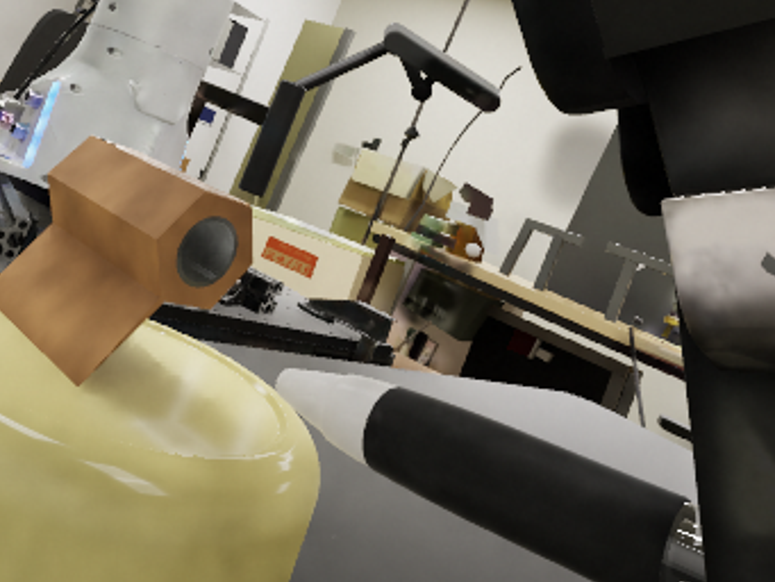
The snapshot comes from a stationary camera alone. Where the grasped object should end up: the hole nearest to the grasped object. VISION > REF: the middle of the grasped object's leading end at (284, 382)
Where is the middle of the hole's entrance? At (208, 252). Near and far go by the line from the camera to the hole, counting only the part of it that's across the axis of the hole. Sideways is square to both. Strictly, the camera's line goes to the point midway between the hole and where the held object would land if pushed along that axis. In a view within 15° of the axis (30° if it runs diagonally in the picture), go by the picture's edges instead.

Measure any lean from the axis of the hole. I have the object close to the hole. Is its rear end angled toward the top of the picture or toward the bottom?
Top

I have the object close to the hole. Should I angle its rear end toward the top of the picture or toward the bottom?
Bottom

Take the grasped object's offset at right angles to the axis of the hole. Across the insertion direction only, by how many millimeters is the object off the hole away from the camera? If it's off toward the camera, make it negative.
-1.0 mm

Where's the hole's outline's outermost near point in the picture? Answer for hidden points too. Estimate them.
(187, 238)

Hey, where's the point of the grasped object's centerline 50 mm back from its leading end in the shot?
(643, 541)

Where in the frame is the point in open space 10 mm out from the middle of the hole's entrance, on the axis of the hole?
(243, 272)

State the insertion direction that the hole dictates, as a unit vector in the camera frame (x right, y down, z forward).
[-0.68, -0.24, 0.69]

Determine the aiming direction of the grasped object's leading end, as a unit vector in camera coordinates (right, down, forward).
[-0.73, -0.09, 0.68]

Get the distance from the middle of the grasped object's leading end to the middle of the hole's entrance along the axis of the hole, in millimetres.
29.6 mm

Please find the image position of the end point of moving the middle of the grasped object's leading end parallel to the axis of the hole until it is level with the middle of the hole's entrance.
(170, 302)
